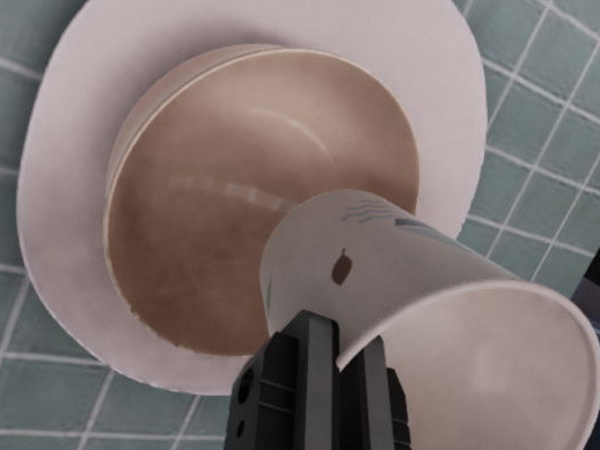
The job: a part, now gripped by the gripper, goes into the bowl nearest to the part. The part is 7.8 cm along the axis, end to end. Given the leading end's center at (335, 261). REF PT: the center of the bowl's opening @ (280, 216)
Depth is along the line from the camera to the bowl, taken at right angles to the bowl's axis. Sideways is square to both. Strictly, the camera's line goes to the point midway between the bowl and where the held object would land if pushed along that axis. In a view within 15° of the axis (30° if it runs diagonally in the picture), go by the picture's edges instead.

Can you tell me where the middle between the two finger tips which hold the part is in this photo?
(319, 373)
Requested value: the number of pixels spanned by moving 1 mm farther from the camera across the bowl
2.4
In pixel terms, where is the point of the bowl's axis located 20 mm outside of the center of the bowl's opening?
(304, 243)
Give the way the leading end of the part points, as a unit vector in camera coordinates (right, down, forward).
[-0.29, -0.32, 0.90]
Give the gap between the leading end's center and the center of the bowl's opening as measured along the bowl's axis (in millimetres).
23 mm
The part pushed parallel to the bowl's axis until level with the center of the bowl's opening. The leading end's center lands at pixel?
(306, 229)
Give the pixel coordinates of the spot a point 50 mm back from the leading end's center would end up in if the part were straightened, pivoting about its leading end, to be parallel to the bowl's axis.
(425, 357)
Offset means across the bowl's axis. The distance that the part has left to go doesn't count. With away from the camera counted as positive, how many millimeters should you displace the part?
-12 mm
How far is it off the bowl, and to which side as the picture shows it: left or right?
4 mm to the right
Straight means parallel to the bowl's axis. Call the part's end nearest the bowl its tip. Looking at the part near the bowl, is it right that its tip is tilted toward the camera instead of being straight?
No
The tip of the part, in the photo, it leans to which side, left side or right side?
right
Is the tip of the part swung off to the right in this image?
Yes.
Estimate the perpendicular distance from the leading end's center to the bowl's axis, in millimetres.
12 mm
